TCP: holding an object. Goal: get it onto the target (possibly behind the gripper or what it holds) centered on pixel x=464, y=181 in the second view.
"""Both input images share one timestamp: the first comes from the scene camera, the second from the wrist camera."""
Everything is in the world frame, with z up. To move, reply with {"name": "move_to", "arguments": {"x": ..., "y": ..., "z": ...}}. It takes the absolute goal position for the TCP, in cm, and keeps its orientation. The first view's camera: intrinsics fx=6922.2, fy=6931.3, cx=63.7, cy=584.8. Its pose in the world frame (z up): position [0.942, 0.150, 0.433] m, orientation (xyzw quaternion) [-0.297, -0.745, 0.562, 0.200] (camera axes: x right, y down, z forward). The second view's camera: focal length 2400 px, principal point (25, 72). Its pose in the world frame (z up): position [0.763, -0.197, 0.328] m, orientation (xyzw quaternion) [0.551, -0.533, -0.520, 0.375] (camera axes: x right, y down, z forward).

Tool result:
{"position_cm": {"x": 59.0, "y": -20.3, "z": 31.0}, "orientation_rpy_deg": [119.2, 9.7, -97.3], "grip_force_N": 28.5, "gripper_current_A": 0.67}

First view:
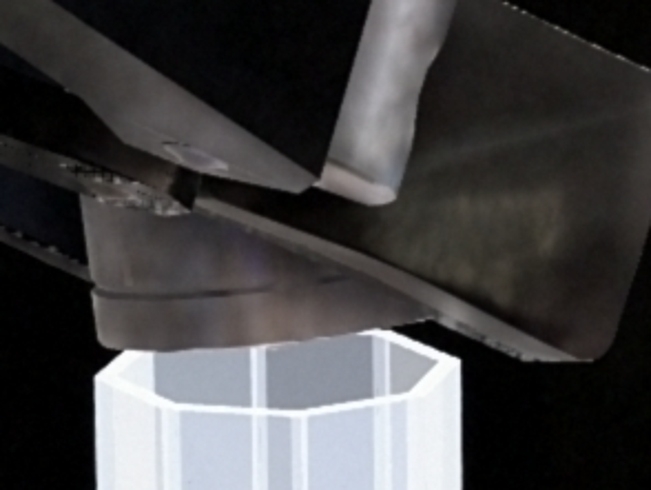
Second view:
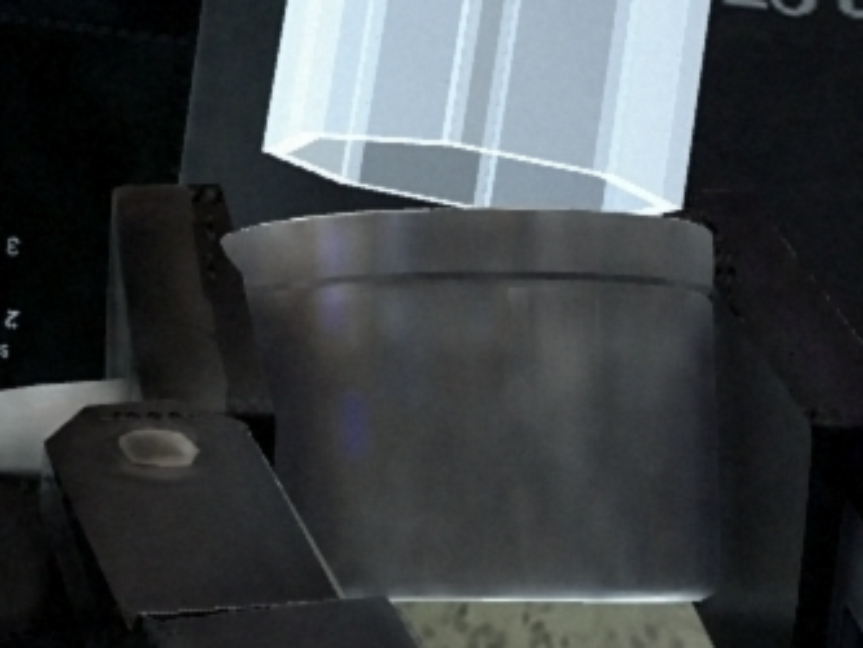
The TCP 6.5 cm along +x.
{"name": "move_to", "arguments": {"x": 65.5, "y": -20.3, "z": 31.0}}
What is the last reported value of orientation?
[119.2, 9.7, -97.3]
